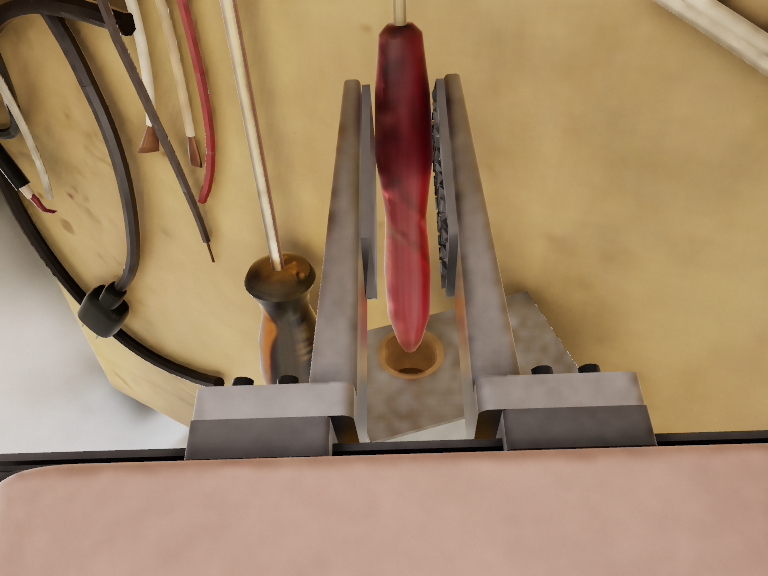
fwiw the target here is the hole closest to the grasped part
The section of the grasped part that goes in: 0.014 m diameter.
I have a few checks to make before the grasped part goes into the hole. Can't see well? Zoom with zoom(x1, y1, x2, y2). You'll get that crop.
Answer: zoom(280, 200, 480, 400)
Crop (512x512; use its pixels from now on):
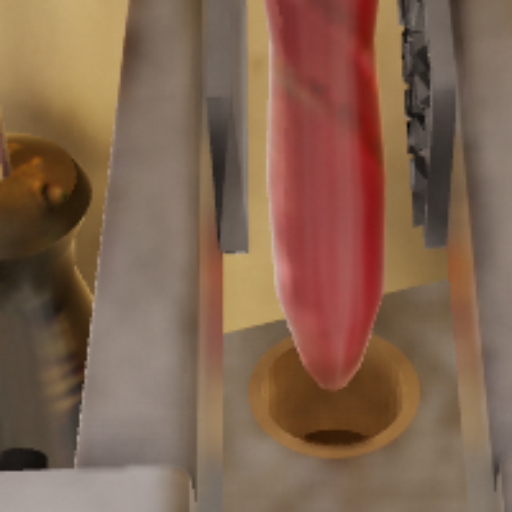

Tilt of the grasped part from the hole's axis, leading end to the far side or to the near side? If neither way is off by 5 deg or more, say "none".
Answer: none

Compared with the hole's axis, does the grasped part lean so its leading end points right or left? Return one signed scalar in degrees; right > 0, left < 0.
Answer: +1

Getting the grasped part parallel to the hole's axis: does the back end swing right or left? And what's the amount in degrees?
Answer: 1 deg right

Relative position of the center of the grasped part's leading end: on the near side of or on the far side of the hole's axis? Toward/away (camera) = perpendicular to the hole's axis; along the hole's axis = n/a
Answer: near side

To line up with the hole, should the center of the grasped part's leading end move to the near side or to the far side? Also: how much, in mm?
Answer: 2.2 mm to the far side
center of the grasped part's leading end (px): (332, 379)
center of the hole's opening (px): (333, 389)
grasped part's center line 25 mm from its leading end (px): (327, 238)
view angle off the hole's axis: 40 deg
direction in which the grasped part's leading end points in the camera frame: [0.05, 0.76, 0.65]
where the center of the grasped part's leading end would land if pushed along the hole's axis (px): (333, 402)
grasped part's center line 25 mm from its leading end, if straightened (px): (331, 247)
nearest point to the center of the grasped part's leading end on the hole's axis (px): (333, 367)
